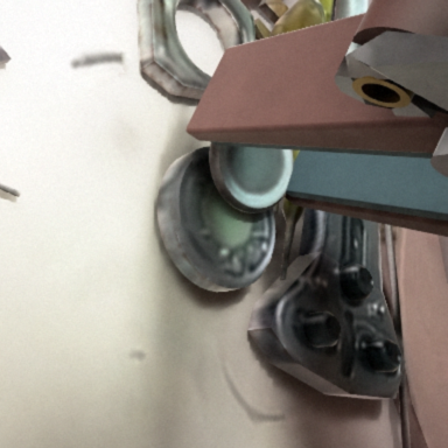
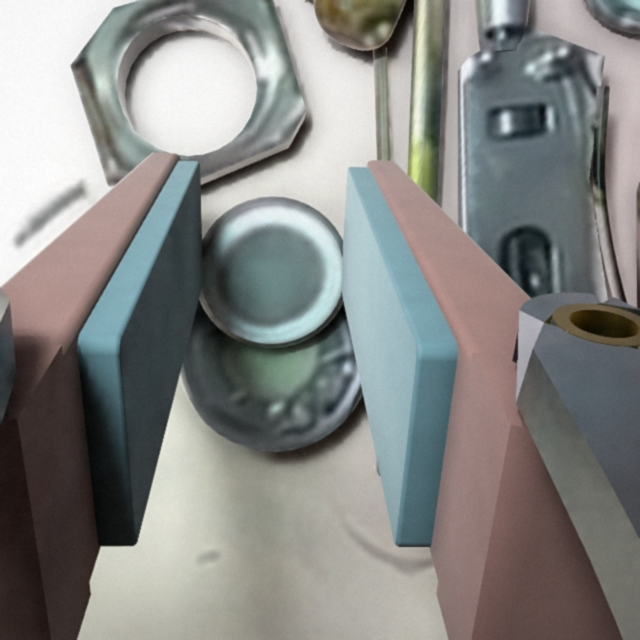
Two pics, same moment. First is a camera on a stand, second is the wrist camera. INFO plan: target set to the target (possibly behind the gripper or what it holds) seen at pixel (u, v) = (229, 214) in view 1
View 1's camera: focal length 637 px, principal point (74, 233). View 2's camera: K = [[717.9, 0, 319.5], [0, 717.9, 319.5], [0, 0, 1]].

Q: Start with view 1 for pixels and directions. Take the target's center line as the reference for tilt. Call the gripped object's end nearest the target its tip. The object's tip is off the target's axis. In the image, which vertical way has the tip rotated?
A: Up

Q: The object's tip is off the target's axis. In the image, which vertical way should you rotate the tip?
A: Down

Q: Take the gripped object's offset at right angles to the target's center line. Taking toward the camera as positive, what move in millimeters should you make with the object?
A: 8.2 mm

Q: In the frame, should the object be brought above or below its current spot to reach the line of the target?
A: Below

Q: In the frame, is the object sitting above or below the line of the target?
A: Above

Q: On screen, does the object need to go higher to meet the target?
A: No

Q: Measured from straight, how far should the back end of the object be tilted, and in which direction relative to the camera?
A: 8°, away from the camera

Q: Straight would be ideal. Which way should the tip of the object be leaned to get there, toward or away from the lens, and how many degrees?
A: Toward the lens, 8°

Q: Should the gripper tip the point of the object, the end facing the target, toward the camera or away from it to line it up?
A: Toward the camera
